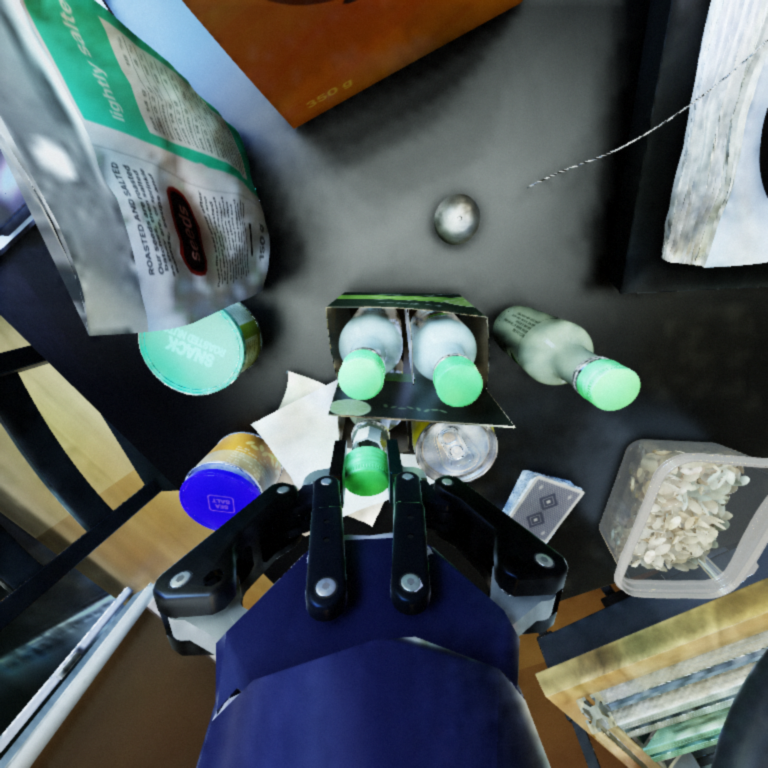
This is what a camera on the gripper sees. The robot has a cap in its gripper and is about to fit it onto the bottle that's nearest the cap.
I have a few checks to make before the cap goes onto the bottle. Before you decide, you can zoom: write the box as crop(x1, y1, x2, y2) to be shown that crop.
crop(320, 410, 420, 510)
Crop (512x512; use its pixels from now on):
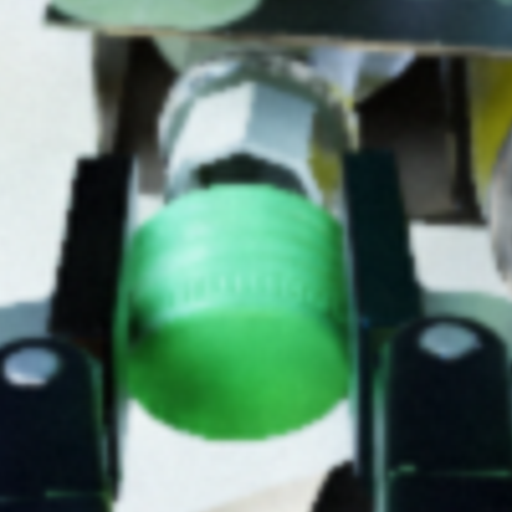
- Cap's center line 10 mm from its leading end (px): [241, 324]
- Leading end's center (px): [240, 251]
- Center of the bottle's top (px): [245, 214]
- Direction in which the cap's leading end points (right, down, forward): [-0.05, -0.61, 0.79]

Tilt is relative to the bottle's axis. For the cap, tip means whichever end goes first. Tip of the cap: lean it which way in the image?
Right

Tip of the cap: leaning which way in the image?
Left
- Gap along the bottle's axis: 7.6 mm

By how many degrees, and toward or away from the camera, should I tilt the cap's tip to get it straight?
15.2 degrees, away from the camera.

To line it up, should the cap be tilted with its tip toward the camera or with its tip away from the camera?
Tilt it 15.2° with its tip away from the camera.
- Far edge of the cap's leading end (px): [223, 320]
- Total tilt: 17.3°
